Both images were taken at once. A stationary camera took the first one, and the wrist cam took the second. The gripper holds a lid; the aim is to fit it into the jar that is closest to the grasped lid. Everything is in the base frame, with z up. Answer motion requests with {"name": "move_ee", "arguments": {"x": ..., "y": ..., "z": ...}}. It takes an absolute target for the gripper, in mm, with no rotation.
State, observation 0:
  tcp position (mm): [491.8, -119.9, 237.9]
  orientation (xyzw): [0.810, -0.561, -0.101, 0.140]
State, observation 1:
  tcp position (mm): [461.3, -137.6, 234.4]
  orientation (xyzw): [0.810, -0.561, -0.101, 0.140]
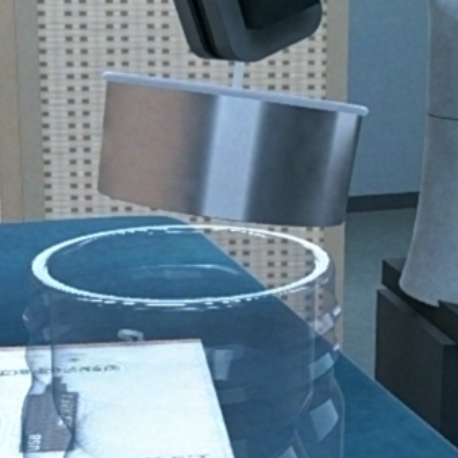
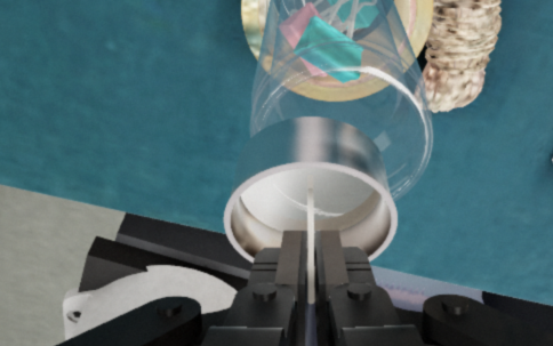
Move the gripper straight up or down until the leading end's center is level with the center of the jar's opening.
{"name": "move_ee", "arguments": {"x": 461.3, "y": -137.6, "z": 221.8}}
